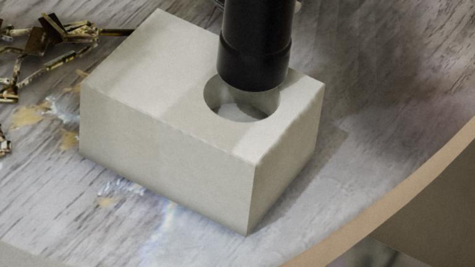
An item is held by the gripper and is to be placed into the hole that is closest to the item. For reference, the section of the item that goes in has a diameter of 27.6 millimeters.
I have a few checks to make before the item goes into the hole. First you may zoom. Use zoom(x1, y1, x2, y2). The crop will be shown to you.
zoom(200, 0, 410, 210)
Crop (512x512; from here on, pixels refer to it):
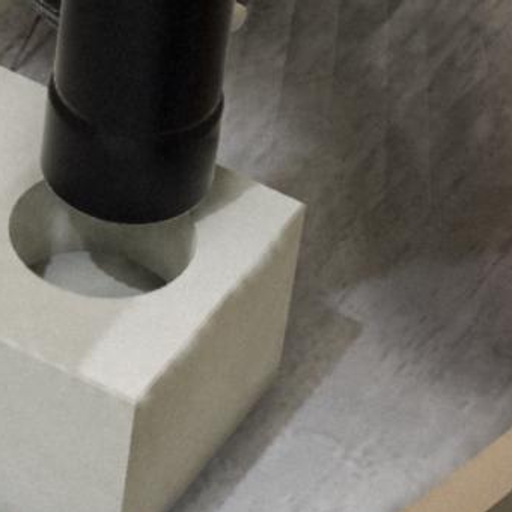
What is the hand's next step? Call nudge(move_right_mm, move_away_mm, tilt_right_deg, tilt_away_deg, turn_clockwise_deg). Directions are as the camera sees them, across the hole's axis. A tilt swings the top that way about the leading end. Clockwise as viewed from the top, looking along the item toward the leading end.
nudge(-2.5, -12.4, 0, -1, 0)
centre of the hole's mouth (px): (102, 232)
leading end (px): (126, 167)
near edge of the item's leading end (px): (119, 226)
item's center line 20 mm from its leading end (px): (139, 71)
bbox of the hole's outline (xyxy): [8, 168, 196, 298]
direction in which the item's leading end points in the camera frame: [-0.09, 0.72, 0.69]
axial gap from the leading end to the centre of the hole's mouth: 3 mm
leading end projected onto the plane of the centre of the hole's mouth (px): (124, 181)
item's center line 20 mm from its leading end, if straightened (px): (138, 71)
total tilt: 0.7°
